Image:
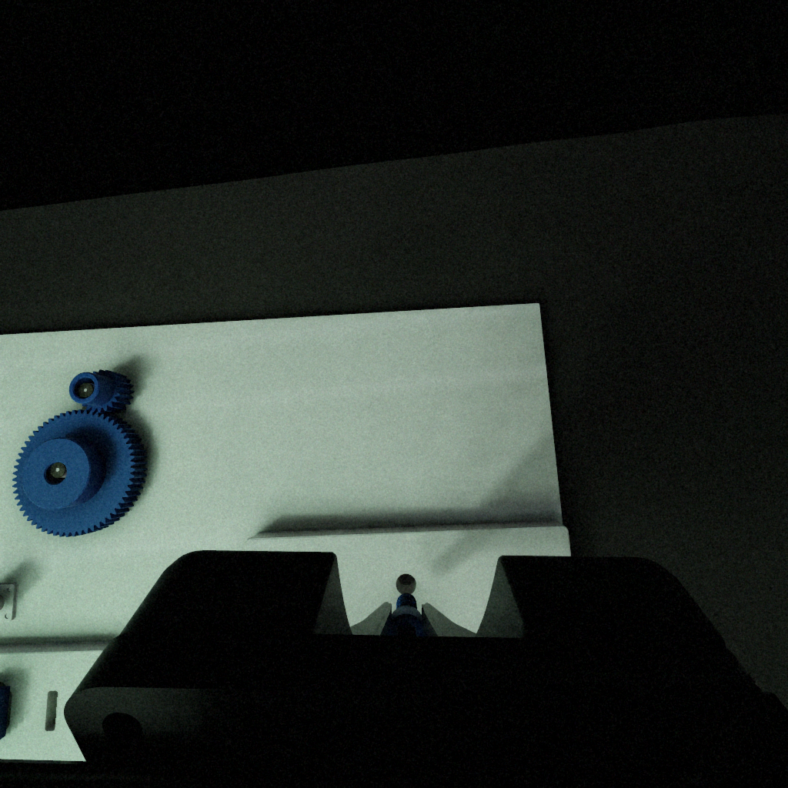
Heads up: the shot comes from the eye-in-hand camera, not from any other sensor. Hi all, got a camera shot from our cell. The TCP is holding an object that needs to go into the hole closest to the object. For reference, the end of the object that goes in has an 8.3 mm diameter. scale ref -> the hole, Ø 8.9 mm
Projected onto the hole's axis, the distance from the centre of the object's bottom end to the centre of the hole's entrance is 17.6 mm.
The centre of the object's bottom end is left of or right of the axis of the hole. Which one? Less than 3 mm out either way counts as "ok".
ok
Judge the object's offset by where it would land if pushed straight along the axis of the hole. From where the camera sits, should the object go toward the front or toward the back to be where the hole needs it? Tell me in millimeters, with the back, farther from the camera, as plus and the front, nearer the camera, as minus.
-2.1 mm
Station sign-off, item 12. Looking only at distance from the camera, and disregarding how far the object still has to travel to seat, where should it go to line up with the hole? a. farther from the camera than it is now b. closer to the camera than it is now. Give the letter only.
b
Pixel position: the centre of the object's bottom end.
[406, 603]
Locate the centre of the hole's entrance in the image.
[406, 584]
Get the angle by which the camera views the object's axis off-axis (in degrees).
19 deg
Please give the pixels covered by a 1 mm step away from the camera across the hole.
2.3
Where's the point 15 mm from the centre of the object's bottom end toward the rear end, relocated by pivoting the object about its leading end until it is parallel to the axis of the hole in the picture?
[405, 617]
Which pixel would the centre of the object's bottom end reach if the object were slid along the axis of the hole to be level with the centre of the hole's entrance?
[406, 589]
